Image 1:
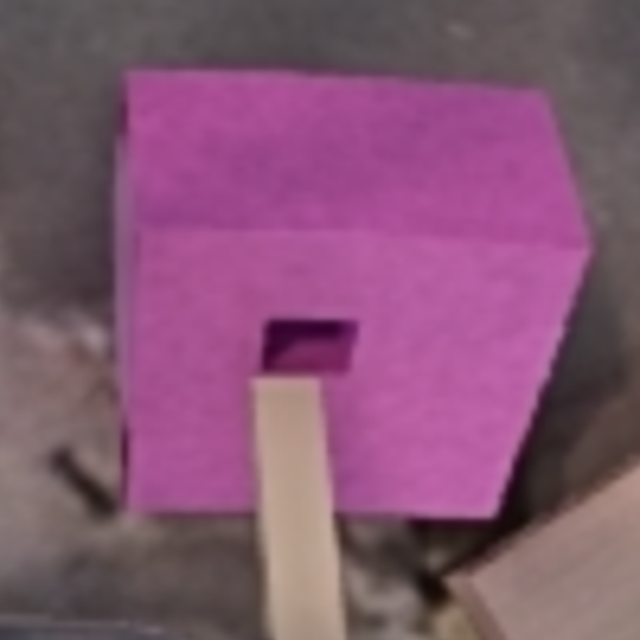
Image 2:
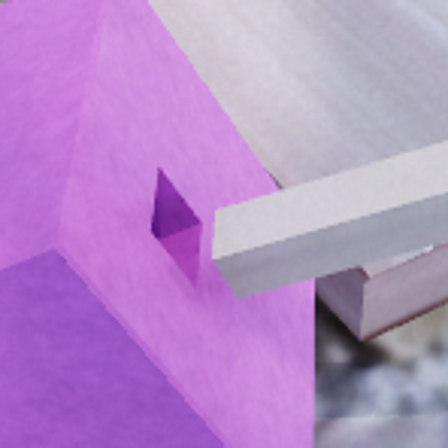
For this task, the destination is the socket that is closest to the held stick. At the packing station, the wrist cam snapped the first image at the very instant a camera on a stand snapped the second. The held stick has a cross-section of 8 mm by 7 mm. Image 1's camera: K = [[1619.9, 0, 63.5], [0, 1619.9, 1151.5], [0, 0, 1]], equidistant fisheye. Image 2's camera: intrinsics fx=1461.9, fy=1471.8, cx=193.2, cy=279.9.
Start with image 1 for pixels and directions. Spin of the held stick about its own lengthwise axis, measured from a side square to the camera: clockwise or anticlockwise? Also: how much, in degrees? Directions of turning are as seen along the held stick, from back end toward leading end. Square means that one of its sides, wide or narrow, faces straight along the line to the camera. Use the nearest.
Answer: Unclear from this view: probably between 35° clockwise and 0°. I'd look again from closer, or from another side.
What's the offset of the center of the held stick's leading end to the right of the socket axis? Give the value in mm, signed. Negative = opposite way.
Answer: -3.8
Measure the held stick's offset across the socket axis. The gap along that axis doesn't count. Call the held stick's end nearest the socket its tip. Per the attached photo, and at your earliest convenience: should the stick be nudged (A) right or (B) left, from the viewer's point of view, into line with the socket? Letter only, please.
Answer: A
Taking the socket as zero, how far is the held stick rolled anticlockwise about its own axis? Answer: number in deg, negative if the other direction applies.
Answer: 1
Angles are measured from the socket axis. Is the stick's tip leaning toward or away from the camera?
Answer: It's leaning toward the camera.
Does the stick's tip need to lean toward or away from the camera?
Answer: It needs to lean away from the camera.
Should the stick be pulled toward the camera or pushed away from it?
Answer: pulled
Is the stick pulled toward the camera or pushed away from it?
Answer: pushed
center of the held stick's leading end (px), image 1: (282,393)
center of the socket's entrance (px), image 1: (308,346)
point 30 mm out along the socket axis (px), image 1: (332,541)
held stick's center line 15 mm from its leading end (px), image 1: (292,495)
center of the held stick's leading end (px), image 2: (226,254)
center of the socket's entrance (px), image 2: (177,227)
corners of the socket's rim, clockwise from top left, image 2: (158,165), (202,223), (196,289), (150,231)
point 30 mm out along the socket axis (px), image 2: (414,135)
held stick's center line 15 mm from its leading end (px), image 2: (348,219)
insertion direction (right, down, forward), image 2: [-0.86, 0.32, 0.40]
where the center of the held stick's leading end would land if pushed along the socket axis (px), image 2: (192,267)
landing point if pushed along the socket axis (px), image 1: (279,366)
